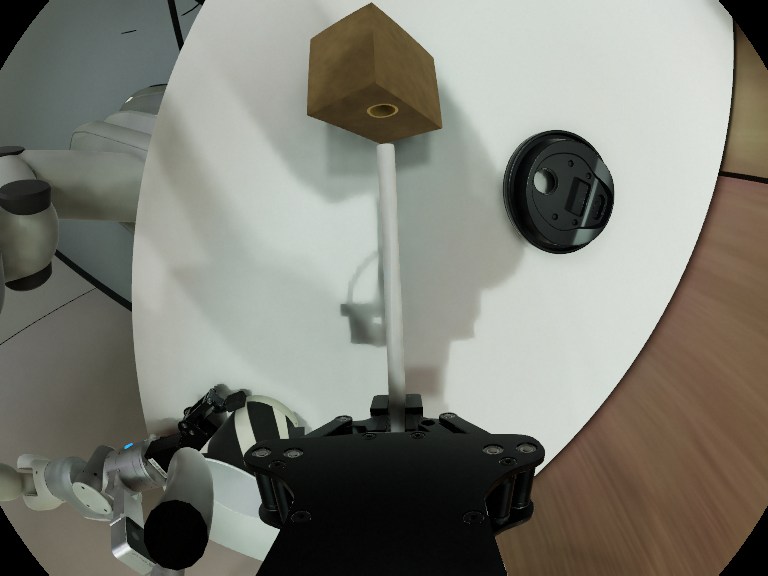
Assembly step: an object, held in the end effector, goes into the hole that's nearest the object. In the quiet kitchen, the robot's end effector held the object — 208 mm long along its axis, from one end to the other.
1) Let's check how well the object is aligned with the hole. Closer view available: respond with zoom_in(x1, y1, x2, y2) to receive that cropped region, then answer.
zoom_in(320, 80, 440, 200)
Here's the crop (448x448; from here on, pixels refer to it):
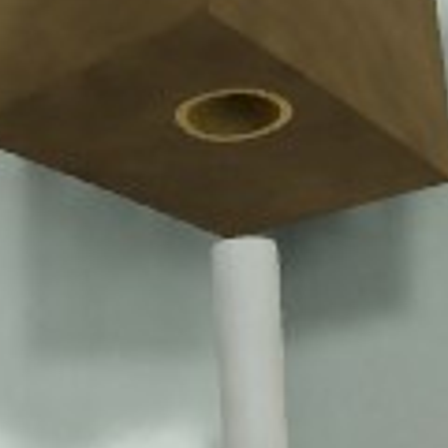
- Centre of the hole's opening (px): (233, 115)
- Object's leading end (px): (244, 247)
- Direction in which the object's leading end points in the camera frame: [-0.05, -0.99, -0.10]
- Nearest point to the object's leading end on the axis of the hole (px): (240, 237)
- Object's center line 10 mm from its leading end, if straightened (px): (248, 324)
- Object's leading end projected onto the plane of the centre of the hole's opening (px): (237, 128)
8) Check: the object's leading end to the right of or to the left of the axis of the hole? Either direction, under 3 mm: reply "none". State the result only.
none
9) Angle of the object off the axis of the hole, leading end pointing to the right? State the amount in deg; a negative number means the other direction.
0
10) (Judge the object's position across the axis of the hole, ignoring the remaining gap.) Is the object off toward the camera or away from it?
away
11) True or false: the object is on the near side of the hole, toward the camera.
False
